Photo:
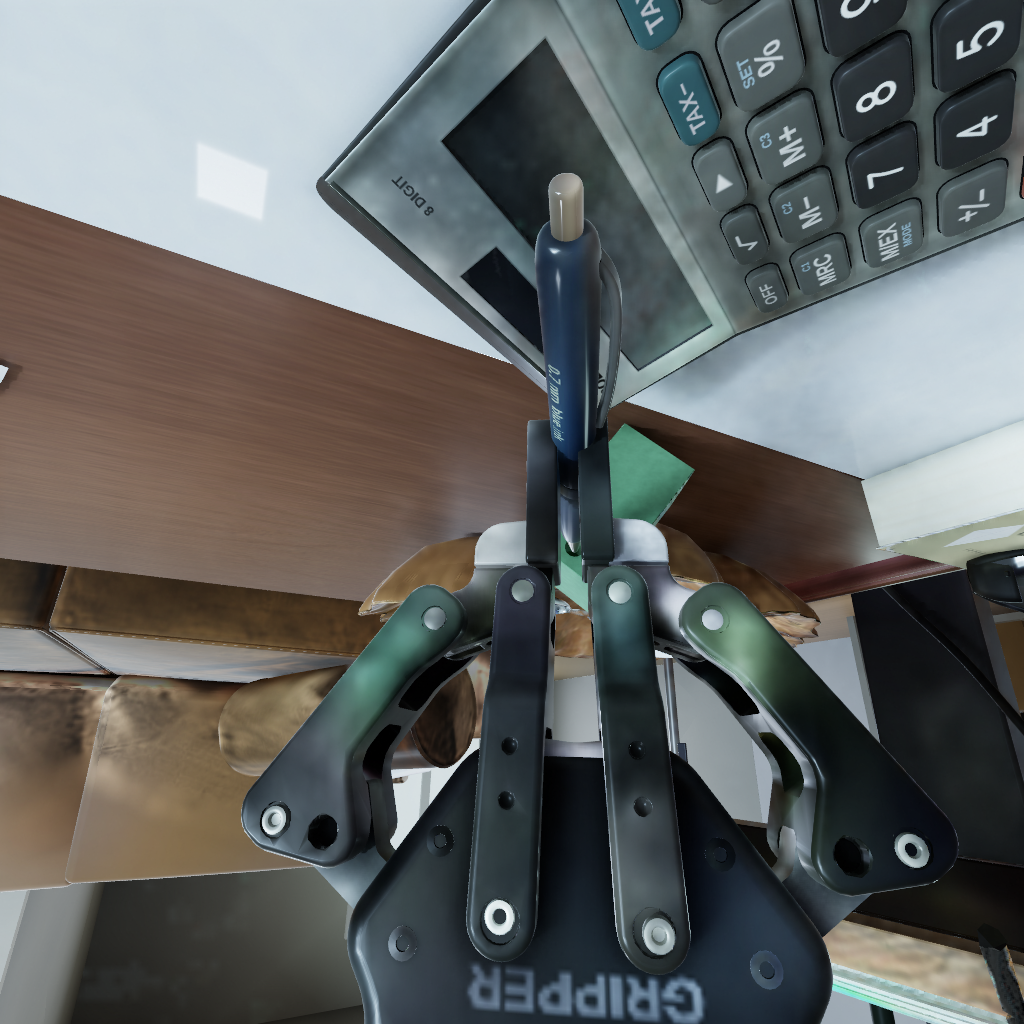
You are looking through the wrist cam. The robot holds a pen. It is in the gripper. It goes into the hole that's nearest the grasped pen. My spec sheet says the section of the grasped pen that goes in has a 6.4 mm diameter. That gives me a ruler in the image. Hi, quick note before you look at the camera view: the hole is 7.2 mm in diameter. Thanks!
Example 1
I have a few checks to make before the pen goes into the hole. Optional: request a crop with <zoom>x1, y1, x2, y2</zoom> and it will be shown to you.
<zoom>520, 480, 620, 580</zoom>
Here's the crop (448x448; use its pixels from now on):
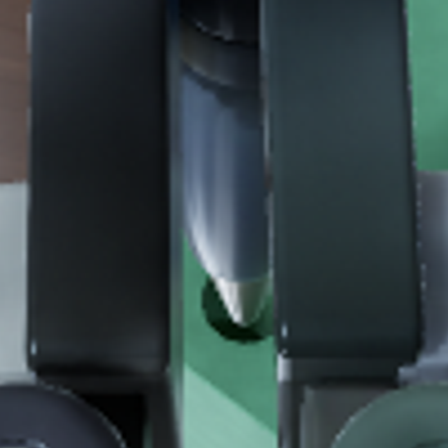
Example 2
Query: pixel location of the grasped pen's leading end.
(244, 316)
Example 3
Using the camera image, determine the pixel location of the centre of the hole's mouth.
(245, 301)
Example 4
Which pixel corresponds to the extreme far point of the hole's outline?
(257, 262)
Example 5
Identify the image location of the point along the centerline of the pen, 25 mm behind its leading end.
(245, 196)
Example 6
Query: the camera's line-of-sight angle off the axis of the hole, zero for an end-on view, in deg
19°
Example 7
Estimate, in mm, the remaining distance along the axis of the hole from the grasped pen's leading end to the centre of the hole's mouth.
0.9 mm
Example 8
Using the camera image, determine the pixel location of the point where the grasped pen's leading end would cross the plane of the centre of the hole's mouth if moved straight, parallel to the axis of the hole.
(243, 319)
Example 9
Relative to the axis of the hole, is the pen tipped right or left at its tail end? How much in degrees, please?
left, 6°
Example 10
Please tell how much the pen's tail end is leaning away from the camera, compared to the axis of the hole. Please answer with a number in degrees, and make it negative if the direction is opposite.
1
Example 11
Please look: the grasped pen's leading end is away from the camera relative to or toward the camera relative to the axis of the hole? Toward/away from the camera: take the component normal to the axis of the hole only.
toward
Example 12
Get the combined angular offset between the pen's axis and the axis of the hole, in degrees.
6°
